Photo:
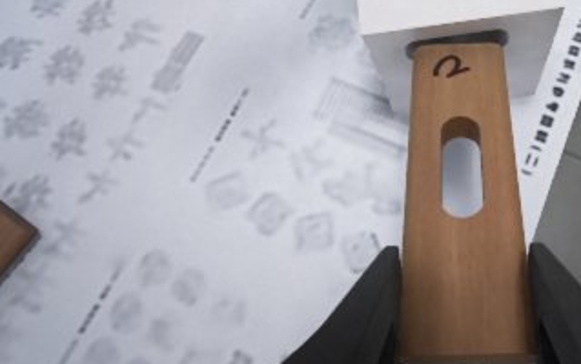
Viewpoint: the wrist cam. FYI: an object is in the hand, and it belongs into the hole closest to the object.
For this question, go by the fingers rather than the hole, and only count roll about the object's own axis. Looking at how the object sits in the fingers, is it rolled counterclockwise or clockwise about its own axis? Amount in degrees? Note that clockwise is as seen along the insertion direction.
0°
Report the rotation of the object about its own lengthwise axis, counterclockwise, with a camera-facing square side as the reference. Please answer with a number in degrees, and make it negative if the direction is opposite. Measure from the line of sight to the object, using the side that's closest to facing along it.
0
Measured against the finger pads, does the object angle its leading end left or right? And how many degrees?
0°
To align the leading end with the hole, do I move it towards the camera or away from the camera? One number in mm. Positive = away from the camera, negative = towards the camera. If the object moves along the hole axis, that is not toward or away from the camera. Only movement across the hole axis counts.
0
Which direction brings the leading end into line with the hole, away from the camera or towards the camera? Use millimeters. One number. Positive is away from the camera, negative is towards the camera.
0
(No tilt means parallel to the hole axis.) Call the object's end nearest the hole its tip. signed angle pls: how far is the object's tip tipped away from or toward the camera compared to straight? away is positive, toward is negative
+21°
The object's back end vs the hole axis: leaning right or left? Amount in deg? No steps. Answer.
5° left
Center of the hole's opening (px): [457, 45]
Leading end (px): [458, 55]
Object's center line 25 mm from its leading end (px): [460, 115]
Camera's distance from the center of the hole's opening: 16.3 cm
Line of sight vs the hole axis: 63°
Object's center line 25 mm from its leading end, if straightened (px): [470, 128]
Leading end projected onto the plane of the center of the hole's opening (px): [456, 45]
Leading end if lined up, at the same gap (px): [458, 55]
